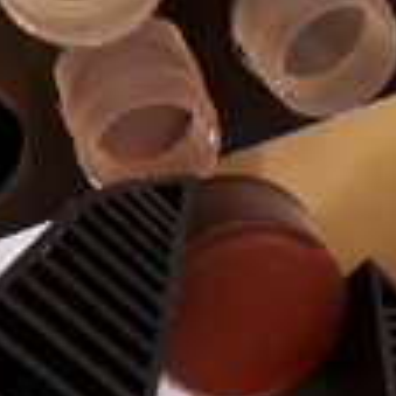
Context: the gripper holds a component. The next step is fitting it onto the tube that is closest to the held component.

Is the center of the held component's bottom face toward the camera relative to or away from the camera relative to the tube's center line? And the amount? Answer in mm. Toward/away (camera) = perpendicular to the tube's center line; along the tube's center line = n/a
2.0 mm toward

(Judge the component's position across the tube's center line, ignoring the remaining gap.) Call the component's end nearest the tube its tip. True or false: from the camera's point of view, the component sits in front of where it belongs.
True

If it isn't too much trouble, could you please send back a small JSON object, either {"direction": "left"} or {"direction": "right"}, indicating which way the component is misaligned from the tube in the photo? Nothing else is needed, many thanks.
{"direction": "right"}

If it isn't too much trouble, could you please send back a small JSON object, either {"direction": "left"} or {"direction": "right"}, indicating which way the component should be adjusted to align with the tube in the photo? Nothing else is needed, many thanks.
{"direction": "left"}

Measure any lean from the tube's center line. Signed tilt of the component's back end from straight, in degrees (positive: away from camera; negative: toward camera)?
-15°

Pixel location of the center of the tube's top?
(153, 155)

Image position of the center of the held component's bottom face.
(222, 267)

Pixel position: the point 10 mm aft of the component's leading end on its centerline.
(236, 300)

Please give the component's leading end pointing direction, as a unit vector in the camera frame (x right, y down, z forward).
[-0.16, -0.45, 0.88]

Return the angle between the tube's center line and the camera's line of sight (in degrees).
36

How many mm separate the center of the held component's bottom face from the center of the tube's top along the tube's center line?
35.7 mm

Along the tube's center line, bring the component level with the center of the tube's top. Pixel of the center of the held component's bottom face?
(171, 139)

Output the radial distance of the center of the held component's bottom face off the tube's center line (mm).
4.5
